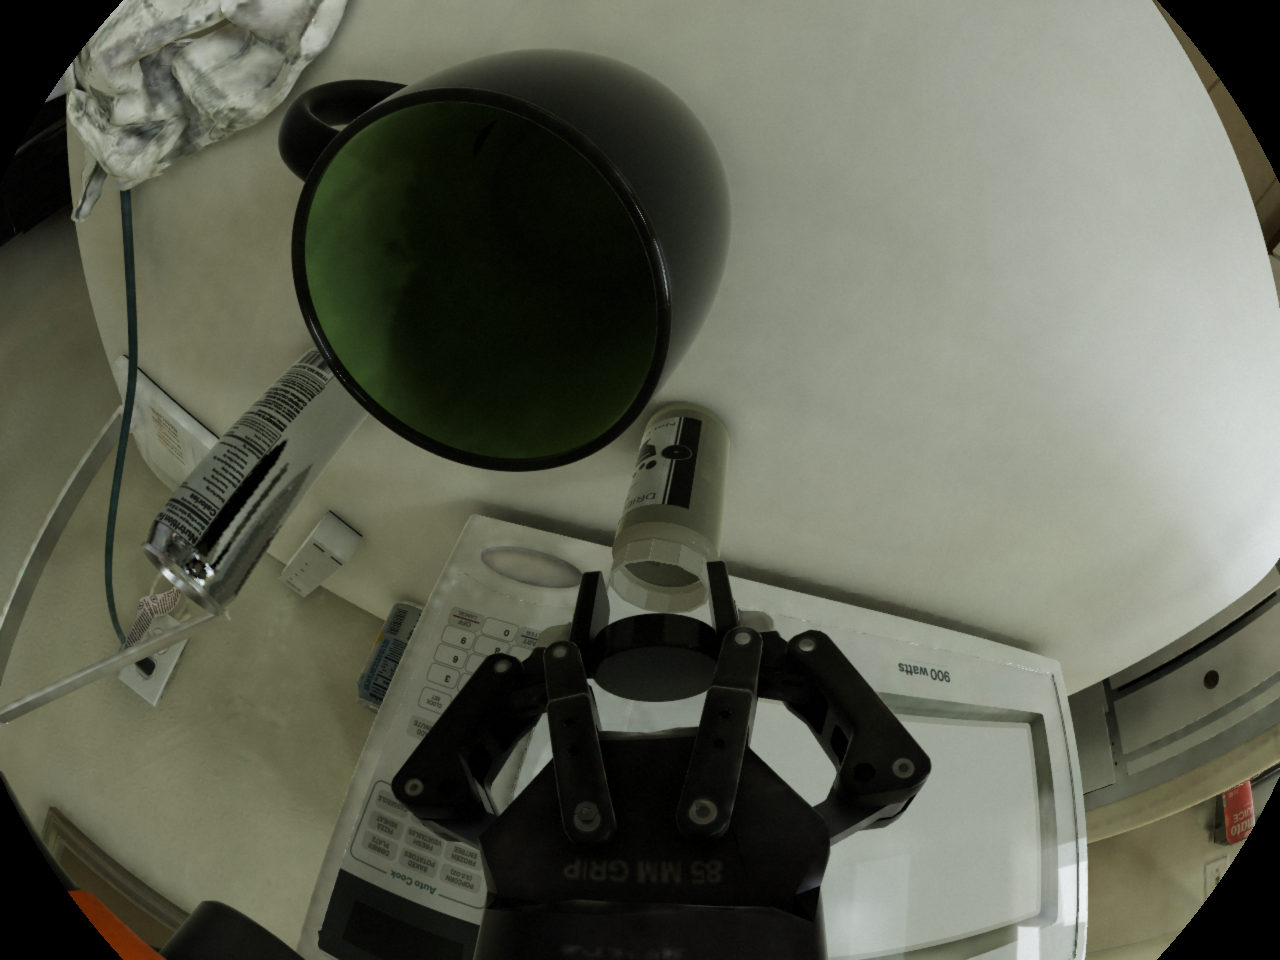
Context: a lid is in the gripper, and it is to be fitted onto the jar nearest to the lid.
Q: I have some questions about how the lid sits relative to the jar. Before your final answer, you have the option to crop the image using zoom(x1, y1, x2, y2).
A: zoom(550, 500, 760, 710)
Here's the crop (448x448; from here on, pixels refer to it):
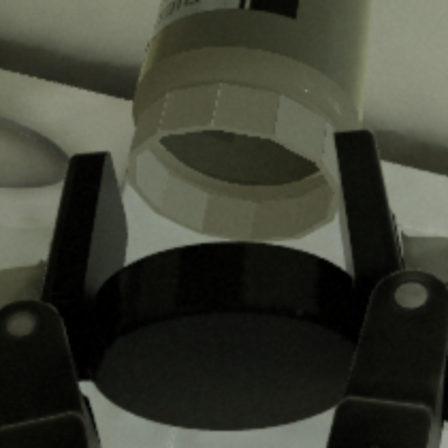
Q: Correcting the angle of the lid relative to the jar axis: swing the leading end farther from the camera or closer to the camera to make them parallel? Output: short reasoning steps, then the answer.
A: If it were straight, the lid would be seen about 66° from end-on
It's seen about 60° from end-on
Its rear end leans 66 - 60 = 6° closer to the camera, so its leading end points farther from the camera
Final answer: closer
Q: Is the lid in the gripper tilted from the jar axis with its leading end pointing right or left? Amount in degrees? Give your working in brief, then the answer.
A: Leading end at (228, 315)
10 mm back along its center line: (229, 368)
If it were straight, that would be at (218, 370)
The difference has a component of 10.9 px right
At about 6.31 px/mm, that's 10.9 / 6.31 = 1.7 mm
Its rear end leans asin(1.7 / 10) = 10° that way, so its leading end points left
Final answer: left, 10°
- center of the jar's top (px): (233, 189)
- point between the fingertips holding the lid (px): (225, 174)
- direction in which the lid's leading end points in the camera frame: [0.01, -0.65, 0.76]
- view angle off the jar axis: 59°
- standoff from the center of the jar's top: 24.2 mm
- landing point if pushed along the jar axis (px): (251, 192)
